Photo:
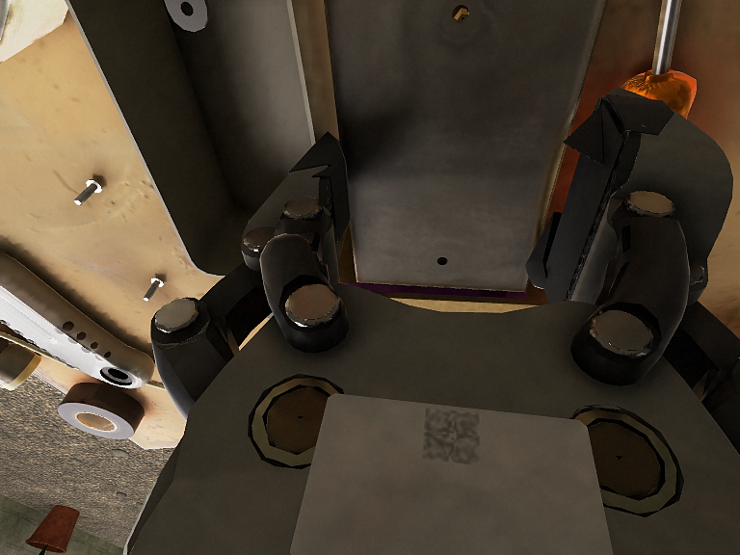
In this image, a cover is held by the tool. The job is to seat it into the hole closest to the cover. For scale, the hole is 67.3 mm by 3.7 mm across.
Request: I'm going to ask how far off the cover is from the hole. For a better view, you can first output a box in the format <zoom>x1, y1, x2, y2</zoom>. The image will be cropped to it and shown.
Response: <zoom>220, 0, 660, 440</zoom>
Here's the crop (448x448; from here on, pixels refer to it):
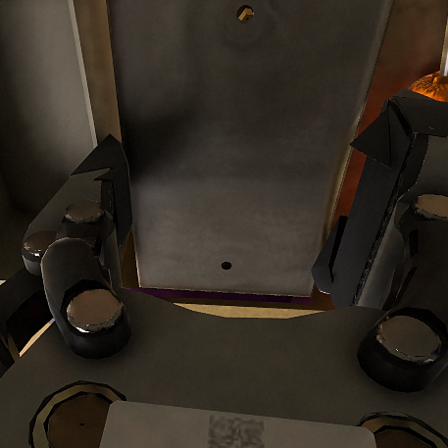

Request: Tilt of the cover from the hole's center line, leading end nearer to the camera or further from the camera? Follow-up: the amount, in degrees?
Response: further, 1 deg

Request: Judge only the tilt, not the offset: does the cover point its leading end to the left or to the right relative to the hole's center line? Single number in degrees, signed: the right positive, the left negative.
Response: -1

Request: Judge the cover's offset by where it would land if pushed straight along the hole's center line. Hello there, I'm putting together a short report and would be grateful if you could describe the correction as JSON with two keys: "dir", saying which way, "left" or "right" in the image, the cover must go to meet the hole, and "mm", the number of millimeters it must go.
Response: {"dir": "left", "mm": 7.7}

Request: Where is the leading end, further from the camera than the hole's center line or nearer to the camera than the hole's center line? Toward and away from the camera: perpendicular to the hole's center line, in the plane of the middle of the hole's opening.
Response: further

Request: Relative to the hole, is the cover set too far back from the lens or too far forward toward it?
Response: Too far back from the lens, 1.5 mm.

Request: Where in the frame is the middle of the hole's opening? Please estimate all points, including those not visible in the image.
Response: (203, 295)

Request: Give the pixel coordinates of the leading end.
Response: (223, 291)

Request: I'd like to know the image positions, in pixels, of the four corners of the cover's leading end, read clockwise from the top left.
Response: (140, 283), (310, 294), (311, 298), (139, 288)

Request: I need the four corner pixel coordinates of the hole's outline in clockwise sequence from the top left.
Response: (118, 287), (292, 295), (293, 302), (117, 294)

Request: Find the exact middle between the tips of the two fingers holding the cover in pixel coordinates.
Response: (231, 164)

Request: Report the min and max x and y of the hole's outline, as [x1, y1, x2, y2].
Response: [117, 287, 293, 302]

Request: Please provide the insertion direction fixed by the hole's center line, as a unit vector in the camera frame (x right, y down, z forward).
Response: [0.06, 0.71, 0.70]

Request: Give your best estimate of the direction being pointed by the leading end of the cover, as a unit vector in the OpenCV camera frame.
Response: [0.05, 0.70, 0.71]

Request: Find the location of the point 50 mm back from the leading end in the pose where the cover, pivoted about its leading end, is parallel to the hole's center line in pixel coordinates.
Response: (230, 178)

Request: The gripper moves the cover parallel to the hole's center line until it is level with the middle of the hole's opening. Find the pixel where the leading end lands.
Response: (223, 293)
